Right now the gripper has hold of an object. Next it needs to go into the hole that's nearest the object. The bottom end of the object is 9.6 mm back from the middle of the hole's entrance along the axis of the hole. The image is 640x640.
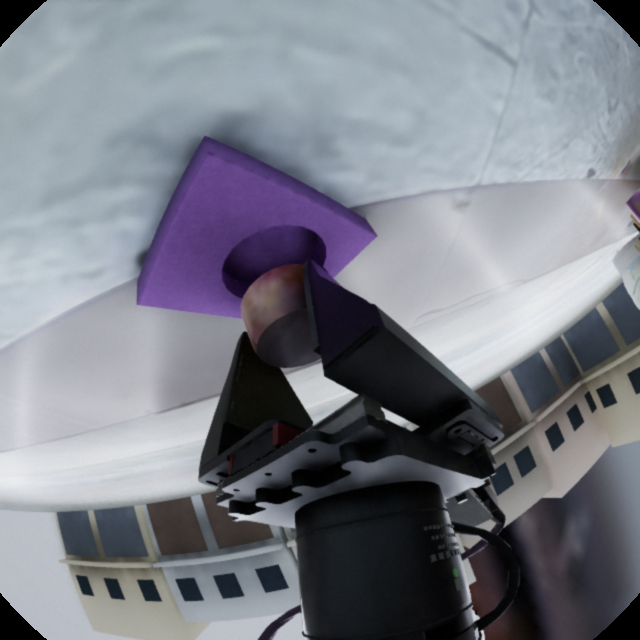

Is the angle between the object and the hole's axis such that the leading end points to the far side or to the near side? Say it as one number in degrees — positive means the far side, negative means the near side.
10

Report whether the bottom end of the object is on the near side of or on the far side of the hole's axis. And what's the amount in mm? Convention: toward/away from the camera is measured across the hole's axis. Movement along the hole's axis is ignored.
far side, 20 mm

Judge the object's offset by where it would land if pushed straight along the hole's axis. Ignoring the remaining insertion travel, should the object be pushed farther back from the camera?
No.
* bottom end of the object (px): [288, 300]
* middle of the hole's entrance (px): [275, 267]
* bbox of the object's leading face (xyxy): [241, 262, 332, 331]
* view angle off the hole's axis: 50°
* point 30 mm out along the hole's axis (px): [292, 312]
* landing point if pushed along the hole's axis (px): [283, 287]
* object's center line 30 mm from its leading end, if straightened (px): [304, 345]
